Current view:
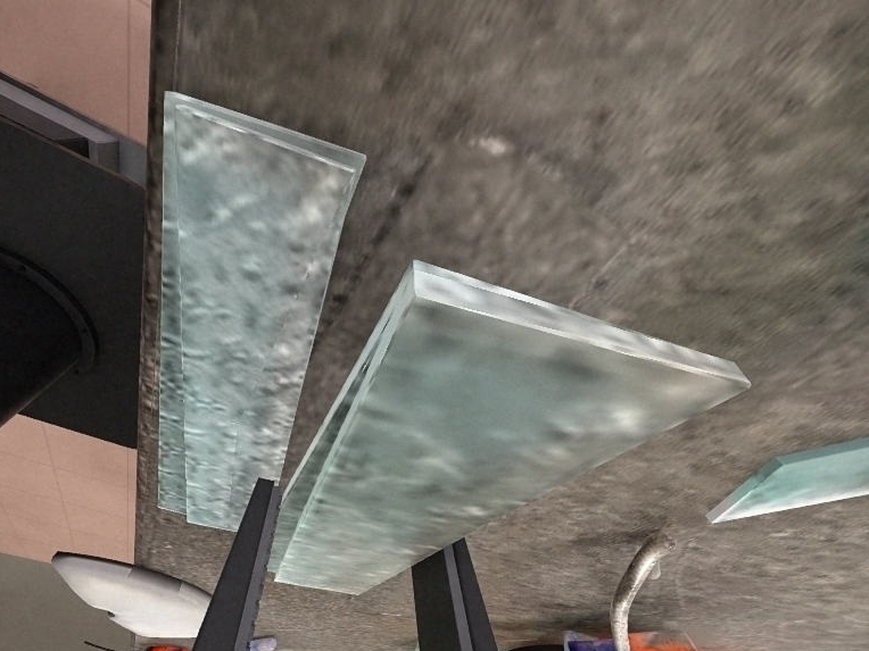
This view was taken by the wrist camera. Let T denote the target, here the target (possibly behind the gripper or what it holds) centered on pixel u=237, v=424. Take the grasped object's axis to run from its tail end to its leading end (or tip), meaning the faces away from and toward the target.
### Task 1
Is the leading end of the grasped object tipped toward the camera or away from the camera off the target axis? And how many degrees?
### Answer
toward, 11.2°

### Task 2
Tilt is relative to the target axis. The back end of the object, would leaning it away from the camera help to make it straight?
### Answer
No

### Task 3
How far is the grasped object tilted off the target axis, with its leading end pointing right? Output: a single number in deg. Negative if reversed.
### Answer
-0.8

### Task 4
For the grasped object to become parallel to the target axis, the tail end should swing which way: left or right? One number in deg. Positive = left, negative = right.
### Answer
0.8

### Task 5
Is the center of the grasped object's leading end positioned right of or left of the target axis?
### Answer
right

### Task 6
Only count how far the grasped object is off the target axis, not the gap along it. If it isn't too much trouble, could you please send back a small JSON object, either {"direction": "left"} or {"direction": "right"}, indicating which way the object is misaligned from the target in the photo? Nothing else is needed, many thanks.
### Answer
{"direction": "right"}

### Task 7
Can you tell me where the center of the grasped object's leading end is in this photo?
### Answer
(343, 515)

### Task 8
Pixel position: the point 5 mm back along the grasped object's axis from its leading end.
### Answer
(342, 532)

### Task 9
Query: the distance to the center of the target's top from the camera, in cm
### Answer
12.2 cm

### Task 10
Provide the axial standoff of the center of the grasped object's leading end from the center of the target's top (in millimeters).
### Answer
28.3 mm

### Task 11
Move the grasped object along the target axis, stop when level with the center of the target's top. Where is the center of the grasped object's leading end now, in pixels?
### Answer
(348, 447)

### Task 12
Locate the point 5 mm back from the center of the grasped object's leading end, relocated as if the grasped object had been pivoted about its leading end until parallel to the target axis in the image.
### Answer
(342, 530)
